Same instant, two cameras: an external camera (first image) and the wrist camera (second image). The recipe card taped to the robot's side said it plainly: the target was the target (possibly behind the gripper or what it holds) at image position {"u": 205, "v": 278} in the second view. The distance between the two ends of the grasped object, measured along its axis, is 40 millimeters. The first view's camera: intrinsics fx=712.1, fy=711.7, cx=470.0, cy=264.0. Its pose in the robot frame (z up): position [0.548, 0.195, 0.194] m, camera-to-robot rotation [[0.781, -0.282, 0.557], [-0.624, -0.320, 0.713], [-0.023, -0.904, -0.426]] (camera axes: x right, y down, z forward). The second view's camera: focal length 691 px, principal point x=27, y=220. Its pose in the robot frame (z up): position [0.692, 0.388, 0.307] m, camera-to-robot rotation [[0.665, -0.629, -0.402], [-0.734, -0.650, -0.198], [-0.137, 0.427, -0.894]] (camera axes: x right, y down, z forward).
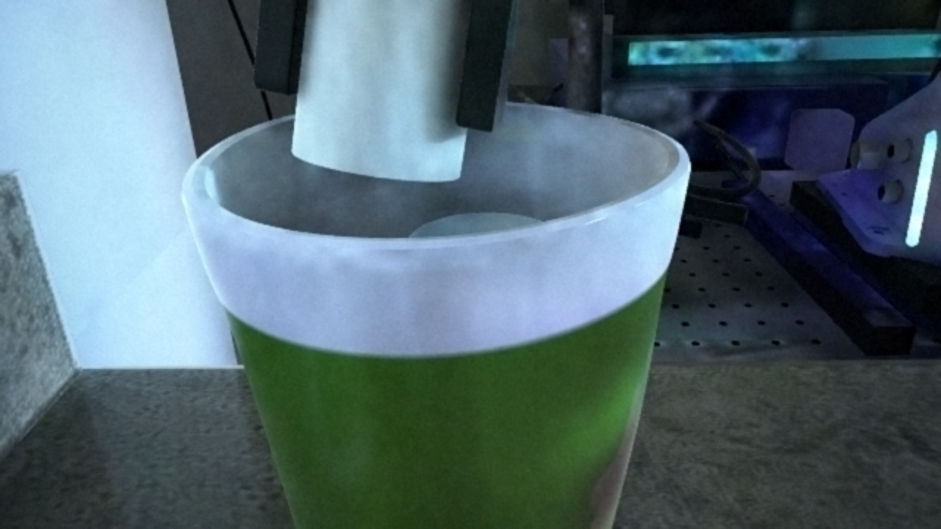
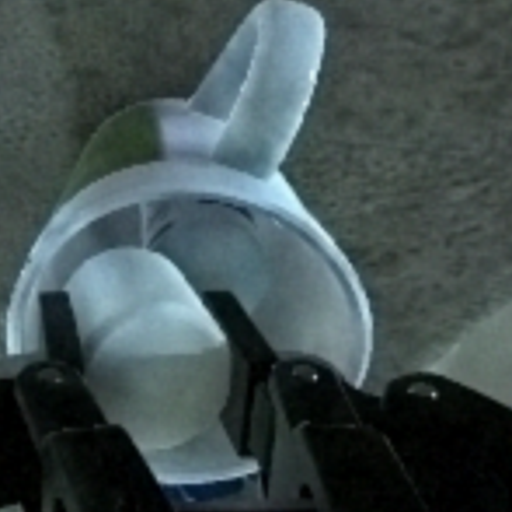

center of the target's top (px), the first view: x=485, y=238
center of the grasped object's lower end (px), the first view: x=377, y=163
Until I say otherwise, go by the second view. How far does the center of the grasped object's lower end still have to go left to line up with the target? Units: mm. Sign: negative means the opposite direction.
-22.1
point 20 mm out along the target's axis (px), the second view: x=212, y=318
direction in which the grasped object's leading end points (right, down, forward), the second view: [-0.02, -0.25, 0.97]
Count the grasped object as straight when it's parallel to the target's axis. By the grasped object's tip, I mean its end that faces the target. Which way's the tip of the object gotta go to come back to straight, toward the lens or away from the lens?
Toward
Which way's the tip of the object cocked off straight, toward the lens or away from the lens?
Away
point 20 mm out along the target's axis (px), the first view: x=484, y=147
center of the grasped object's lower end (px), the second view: x=124, y=309
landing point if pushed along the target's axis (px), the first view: x=383, y=237
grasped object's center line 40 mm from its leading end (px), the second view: x=155, y=381
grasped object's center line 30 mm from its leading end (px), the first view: x=397, y=12
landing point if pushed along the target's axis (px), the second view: x=125, y=277
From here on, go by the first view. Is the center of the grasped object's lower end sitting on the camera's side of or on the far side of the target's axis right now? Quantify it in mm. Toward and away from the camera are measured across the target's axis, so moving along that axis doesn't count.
far side, 3.4 mm
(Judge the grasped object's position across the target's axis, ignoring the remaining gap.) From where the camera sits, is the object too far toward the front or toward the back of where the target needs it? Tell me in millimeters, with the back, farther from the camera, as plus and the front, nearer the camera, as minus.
+3.4 mm
